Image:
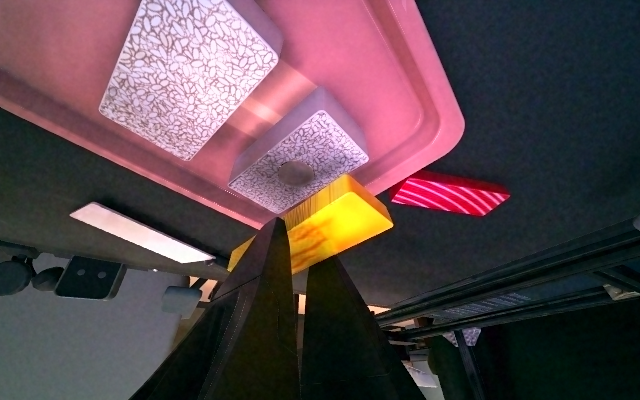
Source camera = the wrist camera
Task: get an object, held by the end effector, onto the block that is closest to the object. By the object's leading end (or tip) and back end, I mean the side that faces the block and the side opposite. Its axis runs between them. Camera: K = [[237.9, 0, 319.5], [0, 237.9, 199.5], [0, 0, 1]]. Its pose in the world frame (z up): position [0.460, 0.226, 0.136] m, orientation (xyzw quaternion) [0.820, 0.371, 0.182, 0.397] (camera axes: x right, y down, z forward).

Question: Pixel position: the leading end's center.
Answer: (300, 231)
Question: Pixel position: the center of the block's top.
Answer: (294, 174)
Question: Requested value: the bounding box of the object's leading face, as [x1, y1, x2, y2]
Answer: [231, 170, 387, 268]
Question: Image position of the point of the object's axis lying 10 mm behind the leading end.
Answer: (298, 250)
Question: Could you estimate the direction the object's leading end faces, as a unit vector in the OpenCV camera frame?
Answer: [0.00, -0.73, 0.68]
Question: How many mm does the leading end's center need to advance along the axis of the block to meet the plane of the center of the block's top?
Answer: 30 mm
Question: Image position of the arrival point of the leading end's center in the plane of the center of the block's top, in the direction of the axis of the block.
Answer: (302, 182)
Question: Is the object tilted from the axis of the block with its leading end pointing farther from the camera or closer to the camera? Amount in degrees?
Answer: 5 degrees farther
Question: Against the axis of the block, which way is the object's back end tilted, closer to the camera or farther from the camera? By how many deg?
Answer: 5 degrees closer
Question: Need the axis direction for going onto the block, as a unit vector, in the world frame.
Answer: [0.00, 0.00, -1.00]
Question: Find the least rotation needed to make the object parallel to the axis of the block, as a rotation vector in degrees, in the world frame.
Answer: [3, 4, 0]
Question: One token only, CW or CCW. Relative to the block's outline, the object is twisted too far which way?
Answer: CCW
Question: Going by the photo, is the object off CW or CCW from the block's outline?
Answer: It's off 3° CCW.
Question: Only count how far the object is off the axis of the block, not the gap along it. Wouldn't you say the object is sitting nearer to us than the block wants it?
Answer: No
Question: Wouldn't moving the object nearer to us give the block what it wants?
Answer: Yes
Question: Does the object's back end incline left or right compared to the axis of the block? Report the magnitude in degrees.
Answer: 1 degree left
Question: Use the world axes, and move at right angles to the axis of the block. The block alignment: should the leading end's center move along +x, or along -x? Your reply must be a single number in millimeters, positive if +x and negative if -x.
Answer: -7
